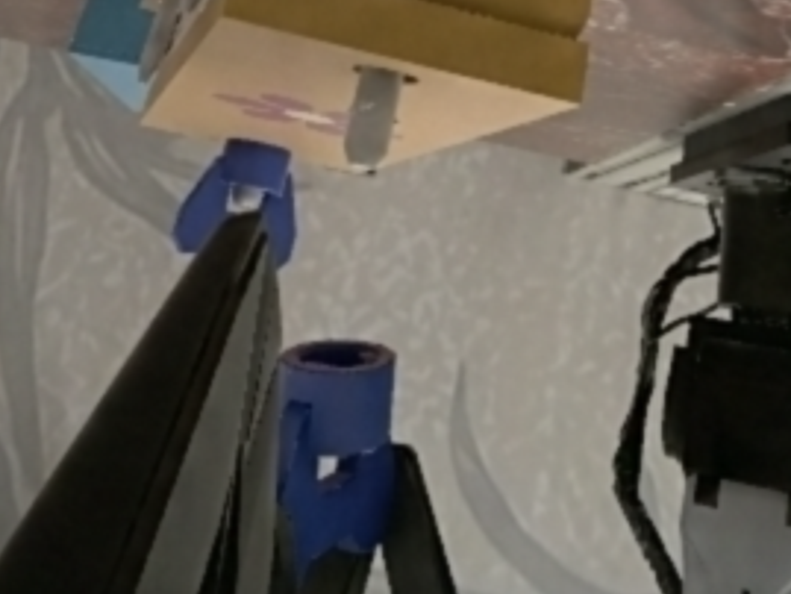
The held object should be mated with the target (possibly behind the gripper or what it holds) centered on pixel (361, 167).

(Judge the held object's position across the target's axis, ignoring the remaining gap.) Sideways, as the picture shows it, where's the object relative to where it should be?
Too far right
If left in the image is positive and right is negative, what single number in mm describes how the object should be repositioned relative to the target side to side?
+4 mm
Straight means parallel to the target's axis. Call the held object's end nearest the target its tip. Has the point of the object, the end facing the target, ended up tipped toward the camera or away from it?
Toward the camera
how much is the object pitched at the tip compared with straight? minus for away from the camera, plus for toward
+13.0°
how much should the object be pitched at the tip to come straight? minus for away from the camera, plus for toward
-13.0°
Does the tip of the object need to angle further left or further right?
Further right
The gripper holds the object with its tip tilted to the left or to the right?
The tip is tilted to the left.
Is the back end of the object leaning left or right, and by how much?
Right, 8.5°
